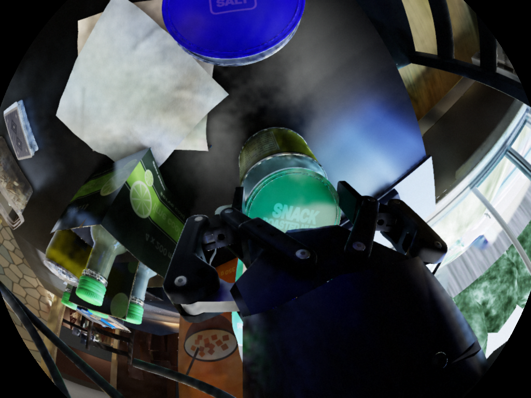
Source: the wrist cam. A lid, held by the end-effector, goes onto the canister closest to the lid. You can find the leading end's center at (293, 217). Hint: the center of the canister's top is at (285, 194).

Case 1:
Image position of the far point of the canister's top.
(293, 222)

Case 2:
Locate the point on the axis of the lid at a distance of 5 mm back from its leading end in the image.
(294, 219)

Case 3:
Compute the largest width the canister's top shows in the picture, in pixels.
91 px

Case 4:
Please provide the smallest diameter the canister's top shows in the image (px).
68 px

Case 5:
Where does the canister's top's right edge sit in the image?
(328, 180)

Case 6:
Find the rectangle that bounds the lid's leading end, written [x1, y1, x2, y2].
[242, 167, 338, 259]

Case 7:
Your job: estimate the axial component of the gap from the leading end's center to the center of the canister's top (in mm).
24.9 mm

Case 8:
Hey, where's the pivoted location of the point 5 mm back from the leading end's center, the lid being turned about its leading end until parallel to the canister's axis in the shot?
(294, 221)

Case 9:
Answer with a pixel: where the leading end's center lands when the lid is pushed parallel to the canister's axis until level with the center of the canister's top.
(287, 198)

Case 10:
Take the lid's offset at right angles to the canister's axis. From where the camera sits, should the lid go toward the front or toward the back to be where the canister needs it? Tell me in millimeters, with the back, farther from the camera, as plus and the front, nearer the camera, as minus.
-6.4 mm

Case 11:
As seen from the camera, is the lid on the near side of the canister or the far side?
far

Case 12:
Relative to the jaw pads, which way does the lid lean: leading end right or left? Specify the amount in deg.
Hard to tell from this view: probably between 23 degrees left and 12 degrees right. A closer look or another angle would help.

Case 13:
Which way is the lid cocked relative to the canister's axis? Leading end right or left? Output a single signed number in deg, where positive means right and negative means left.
-7

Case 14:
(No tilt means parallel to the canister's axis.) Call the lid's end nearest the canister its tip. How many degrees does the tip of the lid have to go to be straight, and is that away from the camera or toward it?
24°, toward the camera
